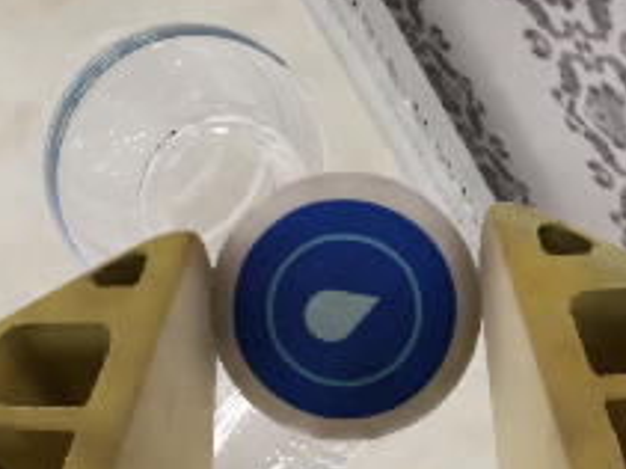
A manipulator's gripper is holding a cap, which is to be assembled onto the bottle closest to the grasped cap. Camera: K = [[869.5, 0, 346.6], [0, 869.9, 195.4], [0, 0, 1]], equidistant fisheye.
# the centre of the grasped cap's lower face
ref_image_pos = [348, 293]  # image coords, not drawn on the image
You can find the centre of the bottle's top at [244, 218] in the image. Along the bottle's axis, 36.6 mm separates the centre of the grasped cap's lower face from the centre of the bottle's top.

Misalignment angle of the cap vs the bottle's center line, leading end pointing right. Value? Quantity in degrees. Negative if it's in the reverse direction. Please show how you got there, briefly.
Leading end at [348, 293]
10 mm back along its center line: [345, 304]
If it were straight, that would be at [379, 318]
The difference has a component of 30.7 px left
At about 8.24 px/mm, that's 30.7 / 8.24 = 3.7 mm
Its rear end leans asin(3.7 / 10) = 22° that way, so its leading end points right
Answer: 22
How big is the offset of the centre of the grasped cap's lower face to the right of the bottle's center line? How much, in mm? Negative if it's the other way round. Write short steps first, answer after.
Leading end at [348, 293], bottle at [244, 218]
Gap along the axis ≈ 36.6 mm
Pushed straight on, it lands at [270, 229]
Its miss has a component of 26.3 px right
Scale that way ≈ 5.96 px/mm
Offset = 26.3 / 5.96 = 4.4 mm
Answer: 4.4
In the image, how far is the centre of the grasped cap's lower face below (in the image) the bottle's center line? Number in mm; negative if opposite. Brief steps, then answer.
Leading end at [348, 293], bottle at [244, 218]
Gap along the axis ≈ 36.6 mm
Pushed straight on, it lands at [270, 229]
Its miss has a component of 13.4 px toward the bottom of the picture
Scale that way ≈ 6.0 px/mm
Offset = 13.4 / 6.0 = 2.2 mm
Answer: 2.2
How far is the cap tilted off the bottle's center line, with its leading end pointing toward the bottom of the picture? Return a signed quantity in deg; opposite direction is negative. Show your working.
Leading end at [348, 293]
10 mm back along its center line: [345, 304]
If it were straight, that would be at [379, 318]
The difference has a component of 14.9 px toward the top of the picture
At about 8.29 px/mm, that's 14.9 / 8.29 = 1.8 mm
Its rear end leans asin(1.8 / 10) = 10° that way, so its leading end points toward the bottom of the picture
Answer: 10
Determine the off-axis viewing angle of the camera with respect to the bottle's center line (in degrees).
18°
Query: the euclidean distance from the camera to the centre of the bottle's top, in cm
14.1 cm
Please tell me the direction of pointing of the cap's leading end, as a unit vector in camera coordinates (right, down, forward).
[0.03, -0.01, 1.00]
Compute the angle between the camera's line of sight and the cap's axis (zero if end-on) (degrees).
7°
